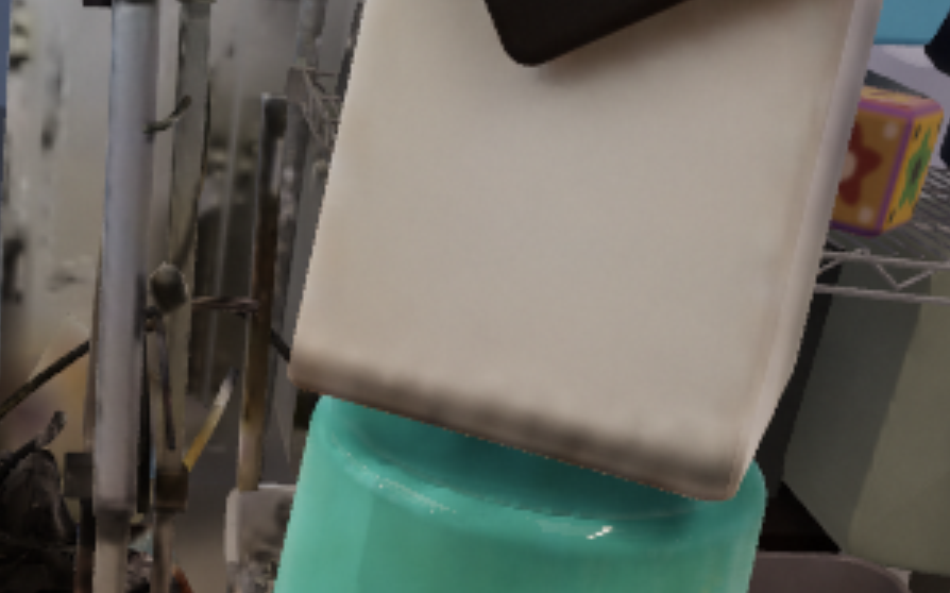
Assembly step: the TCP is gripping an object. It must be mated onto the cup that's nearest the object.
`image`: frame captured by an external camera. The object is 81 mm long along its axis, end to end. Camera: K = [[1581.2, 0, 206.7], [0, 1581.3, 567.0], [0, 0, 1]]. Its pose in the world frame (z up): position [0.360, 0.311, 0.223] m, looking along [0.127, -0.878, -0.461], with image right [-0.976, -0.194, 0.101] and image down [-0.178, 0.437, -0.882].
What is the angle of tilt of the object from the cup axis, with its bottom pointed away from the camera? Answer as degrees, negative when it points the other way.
1
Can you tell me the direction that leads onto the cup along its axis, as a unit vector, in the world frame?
[0.00, 0.00, -1.00]
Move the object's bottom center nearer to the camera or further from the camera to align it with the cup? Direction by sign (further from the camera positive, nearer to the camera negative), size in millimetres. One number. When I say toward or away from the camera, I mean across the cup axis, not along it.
-0.4
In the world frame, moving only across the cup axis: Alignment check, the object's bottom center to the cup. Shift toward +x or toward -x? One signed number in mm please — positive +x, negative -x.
0.2
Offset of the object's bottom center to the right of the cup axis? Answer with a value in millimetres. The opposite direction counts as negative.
0.2
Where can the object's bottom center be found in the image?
(552, 377)
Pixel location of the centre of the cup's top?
(538, 430)
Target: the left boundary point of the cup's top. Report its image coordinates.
(319, 388)
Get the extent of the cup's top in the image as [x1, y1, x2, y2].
[316, 350, 764, 531]
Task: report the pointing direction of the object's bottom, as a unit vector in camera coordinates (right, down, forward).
[-0.11, 0.87, 0.48]
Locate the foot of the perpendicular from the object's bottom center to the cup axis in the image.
(550, 378)
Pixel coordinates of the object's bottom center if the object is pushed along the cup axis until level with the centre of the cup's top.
(541, 429)
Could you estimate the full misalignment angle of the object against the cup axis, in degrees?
1°
